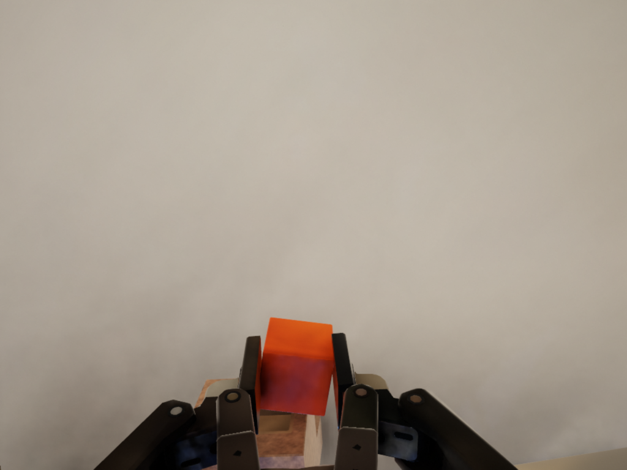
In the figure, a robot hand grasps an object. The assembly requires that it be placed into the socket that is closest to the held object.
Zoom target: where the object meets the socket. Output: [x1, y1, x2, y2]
[140, 190, 420, 470]
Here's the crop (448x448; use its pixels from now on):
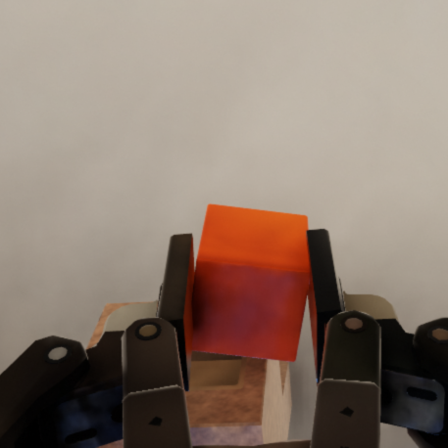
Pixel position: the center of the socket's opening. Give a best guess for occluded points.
[191, 349]
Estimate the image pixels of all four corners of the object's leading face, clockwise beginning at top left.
[197, 285], [294, 296], [295, 364], [185, 351]
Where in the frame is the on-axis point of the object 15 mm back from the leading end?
[249, 278]
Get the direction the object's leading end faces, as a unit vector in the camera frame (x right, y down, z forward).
[-0.13, 0.94, 0.32]
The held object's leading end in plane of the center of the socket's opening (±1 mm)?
no
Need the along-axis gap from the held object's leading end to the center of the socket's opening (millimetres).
14.3
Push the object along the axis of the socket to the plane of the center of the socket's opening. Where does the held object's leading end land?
[248, 363]
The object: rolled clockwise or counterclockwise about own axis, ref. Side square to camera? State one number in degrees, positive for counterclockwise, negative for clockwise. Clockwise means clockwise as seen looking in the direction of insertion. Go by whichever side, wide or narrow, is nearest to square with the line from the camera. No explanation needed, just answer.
2
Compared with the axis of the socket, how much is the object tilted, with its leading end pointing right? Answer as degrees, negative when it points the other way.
-12
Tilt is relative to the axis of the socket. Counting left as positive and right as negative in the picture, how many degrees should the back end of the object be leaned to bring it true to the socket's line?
12°
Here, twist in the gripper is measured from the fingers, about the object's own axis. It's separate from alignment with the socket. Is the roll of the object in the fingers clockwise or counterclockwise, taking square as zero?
clockwise
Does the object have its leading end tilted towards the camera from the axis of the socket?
no
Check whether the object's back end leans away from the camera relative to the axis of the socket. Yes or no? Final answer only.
no
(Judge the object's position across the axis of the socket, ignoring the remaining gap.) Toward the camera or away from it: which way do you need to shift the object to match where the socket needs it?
Away
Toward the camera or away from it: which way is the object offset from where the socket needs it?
Toward
